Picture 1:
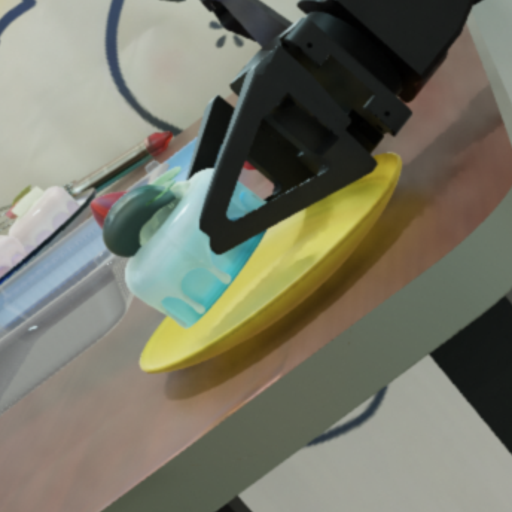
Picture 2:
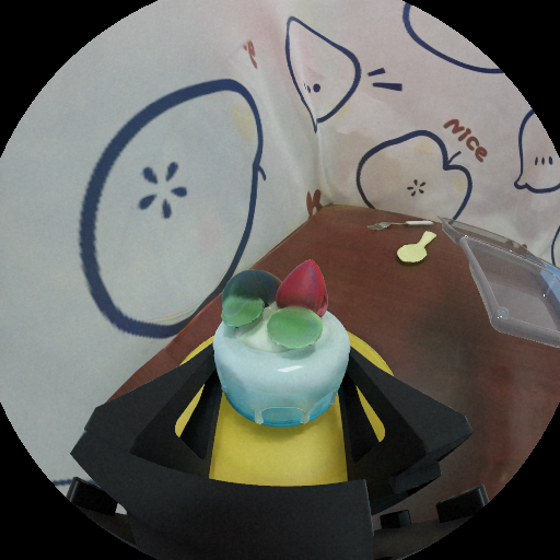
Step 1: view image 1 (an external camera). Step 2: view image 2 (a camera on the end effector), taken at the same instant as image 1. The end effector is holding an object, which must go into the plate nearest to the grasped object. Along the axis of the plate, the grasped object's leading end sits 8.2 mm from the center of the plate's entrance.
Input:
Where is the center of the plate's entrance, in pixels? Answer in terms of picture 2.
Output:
[277, 409]

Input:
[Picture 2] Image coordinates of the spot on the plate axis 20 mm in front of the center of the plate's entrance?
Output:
[274, 395]

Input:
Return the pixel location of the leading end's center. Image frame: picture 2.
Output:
[280, 377]

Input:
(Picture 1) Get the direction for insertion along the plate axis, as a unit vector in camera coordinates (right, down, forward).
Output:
[0.60, 0.76, 0.24]

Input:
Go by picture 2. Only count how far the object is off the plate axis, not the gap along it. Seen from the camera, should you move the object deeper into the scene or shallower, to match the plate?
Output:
Shallower

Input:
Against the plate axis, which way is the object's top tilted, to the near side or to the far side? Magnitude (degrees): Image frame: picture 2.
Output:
11.7° to the far side

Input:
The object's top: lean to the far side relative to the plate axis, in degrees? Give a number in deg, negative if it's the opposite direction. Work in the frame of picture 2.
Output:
11.7

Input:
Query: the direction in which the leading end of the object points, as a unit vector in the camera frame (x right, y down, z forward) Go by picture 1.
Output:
[0.77, 0.60, 0.24]

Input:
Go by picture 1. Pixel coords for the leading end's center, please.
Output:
[229, 268]

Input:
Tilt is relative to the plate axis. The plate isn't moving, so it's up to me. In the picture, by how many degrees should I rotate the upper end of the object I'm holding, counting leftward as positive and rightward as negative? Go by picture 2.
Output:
6.6°

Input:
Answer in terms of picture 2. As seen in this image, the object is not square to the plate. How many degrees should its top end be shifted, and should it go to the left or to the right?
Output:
6.6 degrees, to the left

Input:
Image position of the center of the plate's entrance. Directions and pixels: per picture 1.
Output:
[269, 257]

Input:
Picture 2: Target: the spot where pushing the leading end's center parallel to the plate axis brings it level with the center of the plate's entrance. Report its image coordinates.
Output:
[281, 383]

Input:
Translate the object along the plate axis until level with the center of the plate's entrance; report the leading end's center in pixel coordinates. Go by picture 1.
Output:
[241, 282]

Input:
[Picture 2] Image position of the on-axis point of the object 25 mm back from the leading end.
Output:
[281, 344]

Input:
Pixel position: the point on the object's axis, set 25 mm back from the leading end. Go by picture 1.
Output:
[184, 235]

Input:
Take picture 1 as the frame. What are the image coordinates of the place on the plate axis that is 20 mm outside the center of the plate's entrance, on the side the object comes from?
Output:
[241, 223]
